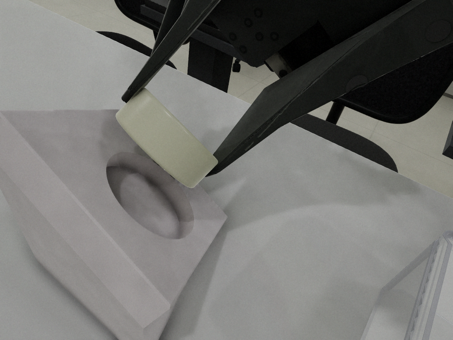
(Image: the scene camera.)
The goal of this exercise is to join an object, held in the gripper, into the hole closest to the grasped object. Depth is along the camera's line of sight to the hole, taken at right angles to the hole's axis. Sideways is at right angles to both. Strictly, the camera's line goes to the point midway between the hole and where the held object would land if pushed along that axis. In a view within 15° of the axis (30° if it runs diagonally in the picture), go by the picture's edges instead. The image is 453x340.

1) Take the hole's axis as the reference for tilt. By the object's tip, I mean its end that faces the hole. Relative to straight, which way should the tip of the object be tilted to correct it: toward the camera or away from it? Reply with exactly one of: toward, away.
away
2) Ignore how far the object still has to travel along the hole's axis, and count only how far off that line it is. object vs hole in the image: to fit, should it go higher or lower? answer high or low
low
